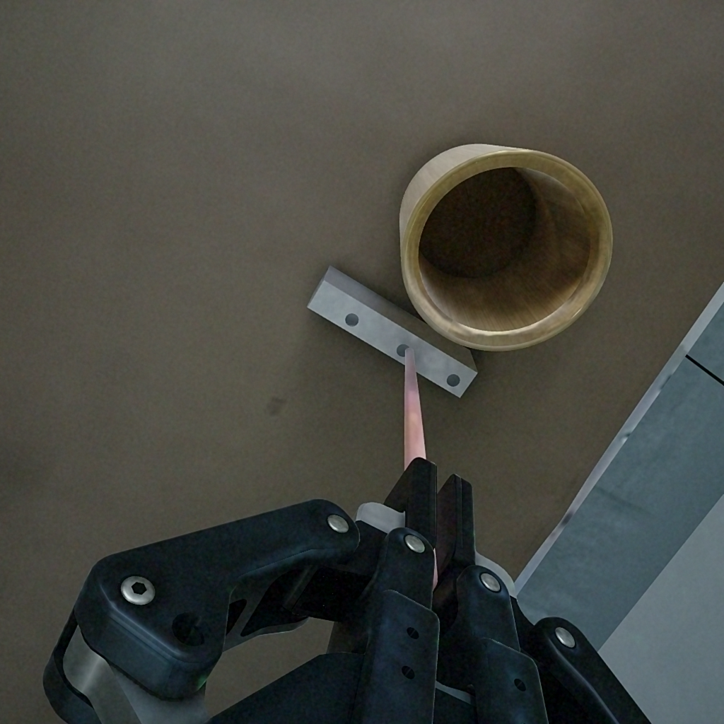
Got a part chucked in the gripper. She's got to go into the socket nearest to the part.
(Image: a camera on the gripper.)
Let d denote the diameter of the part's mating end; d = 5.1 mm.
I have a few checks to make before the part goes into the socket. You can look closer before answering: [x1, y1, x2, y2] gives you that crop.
[350, 300, 450, 400]
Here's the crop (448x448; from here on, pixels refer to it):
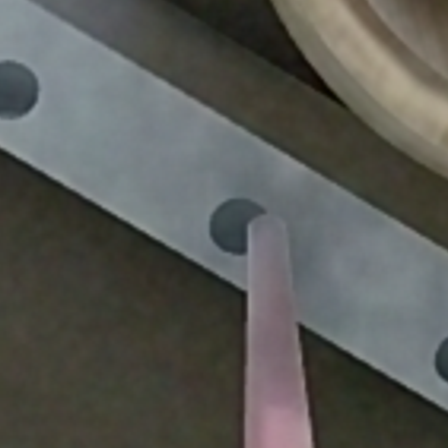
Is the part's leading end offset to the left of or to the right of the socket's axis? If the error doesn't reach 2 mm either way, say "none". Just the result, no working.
Right
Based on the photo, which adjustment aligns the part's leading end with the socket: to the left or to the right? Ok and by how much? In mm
Left, 3 mm
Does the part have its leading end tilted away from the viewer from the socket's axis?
Yes
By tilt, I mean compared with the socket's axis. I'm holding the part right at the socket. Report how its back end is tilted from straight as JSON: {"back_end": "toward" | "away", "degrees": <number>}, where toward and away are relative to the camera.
{"back_end": "toward", "degrees": 4}
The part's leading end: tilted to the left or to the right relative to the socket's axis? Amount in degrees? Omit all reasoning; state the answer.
0 deg
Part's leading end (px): (266, 228)
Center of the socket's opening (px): (239, 226)
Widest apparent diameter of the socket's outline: 61 px
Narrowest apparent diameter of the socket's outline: 57 px
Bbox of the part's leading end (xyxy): [248, 211, 285, 246]
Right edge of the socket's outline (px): (269, 224)
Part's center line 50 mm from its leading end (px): (273, 342)
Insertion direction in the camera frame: [0.04, -0.32, 0.95]
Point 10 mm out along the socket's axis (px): (240, 251)
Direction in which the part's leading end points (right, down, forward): [0.05, -0.26, 0.96]
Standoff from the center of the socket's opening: 1 mm
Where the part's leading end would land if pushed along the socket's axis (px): (266, 225)
